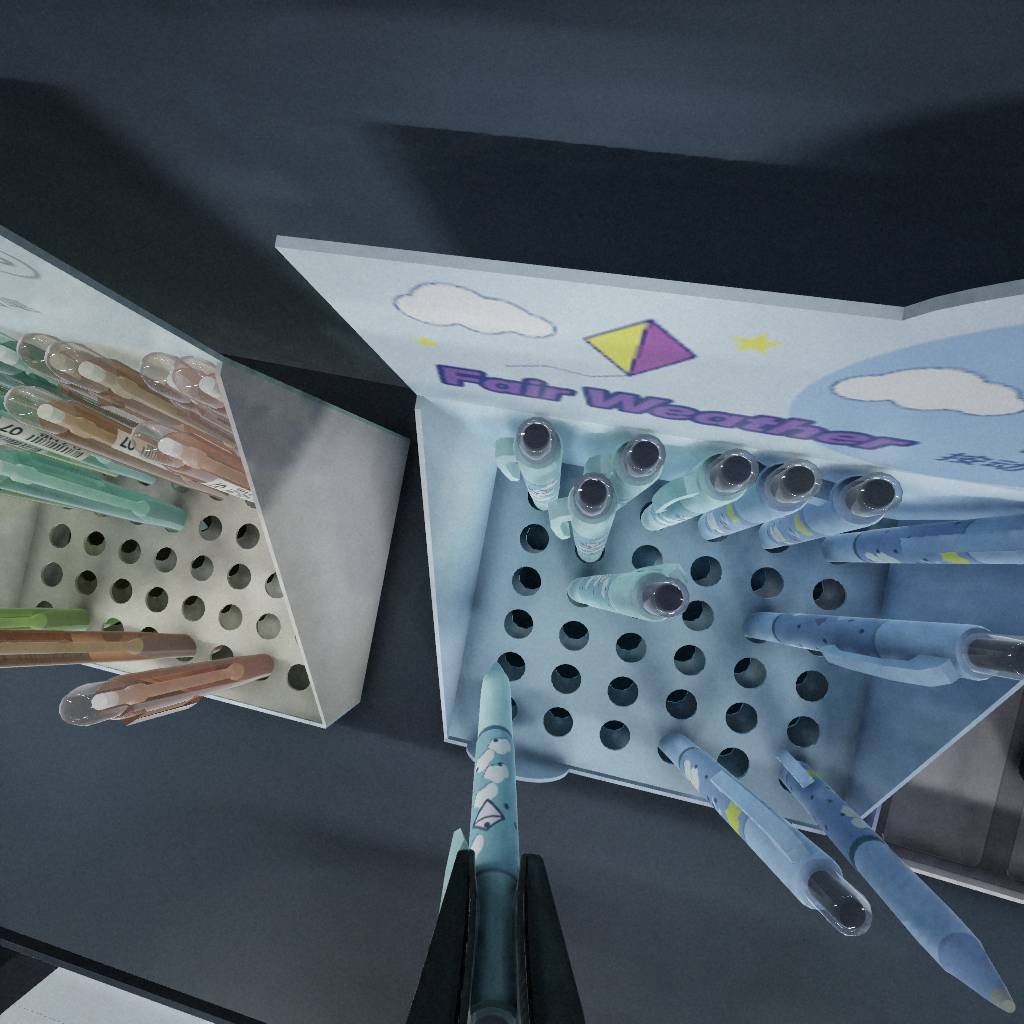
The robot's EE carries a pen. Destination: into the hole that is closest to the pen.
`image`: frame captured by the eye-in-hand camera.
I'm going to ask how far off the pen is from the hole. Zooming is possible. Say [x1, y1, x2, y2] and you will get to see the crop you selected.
[450, 600, 560, 710]
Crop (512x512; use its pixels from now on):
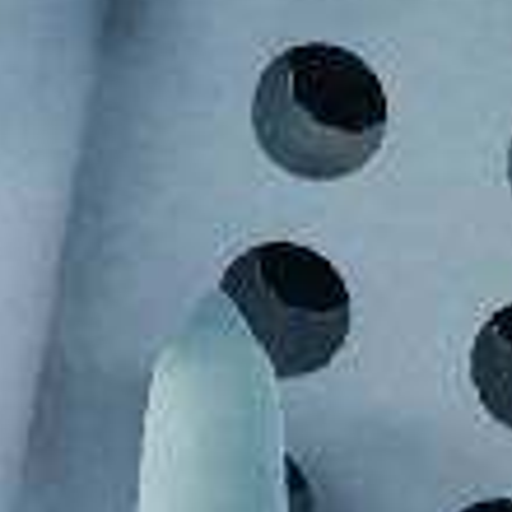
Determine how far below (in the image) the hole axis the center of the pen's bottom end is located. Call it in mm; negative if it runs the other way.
-3.2
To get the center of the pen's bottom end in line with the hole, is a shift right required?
yes
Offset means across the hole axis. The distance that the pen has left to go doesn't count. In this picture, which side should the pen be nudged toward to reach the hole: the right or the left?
It should be nudged toward the right.
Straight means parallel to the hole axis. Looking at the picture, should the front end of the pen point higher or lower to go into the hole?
lower
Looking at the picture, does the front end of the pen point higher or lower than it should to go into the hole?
higher
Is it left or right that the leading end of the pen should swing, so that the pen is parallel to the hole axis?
right
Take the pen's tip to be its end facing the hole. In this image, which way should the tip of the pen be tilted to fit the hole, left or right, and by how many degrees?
Right, 10 degrees
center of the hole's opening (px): (282, 310)
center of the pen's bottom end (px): (215, 301)
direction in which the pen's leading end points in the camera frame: [-0.02, -0.19, 0.98]
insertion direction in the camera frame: [0.16, 0.02, 0.99]
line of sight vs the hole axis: 17°
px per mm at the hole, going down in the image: 11.9
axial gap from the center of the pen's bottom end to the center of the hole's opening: 10.9 mm
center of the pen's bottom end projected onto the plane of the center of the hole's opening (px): (239, 270)
